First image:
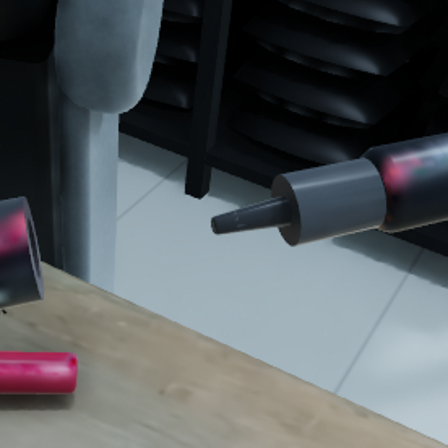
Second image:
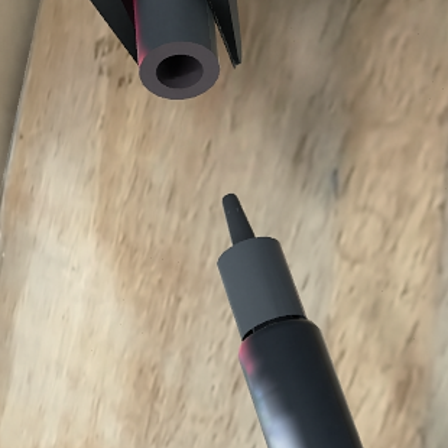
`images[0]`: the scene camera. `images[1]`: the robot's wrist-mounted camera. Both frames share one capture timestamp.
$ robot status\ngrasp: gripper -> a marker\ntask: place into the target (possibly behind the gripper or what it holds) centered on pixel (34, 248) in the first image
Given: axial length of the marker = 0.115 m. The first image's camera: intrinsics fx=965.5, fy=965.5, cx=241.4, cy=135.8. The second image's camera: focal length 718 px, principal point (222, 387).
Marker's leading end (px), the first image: (213, 226)
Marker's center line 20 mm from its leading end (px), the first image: (328, 201)
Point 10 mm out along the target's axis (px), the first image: (102, 234)
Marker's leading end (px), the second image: (228, 197)
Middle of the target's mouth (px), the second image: (179, 72)
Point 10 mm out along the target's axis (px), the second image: (183, 116)
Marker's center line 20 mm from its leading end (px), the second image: (261, 293)
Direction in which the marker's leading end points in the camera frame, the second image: [-0.28, -0.91, 0.31]
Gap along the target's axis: 26.8 mm
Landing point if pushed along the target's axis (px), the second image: (215, 74)
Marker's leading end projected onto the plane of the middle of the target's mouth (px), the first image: (40, 260)

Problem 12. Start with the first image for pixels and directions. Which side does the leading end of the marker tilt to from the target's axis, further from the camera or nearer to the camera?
Nearer

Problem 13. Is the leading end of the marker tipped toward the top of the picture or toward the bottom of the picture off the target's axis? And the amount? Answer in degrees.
1° down

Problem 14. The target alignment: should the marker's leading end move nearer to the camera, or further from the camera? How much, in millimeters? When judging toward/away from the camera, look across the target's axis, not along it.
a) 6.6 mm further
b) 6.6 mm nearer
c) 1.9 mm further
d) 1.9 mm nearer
b

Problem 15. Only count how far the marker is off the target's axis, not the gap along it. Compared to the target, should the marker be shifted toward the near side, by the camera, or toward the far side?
Toward the near side, 6.6 mm.

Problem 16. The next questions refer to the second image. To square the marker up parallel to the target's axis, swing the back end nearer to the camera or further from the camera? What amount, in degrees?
1° further

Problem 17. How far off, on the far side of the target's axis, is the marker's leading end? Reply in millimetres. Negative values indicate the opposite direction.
+1.7

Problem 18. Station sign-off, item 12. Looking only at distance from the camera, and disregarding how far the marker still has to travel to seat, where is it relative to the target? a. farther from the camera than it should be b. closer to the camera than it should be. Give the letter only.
a
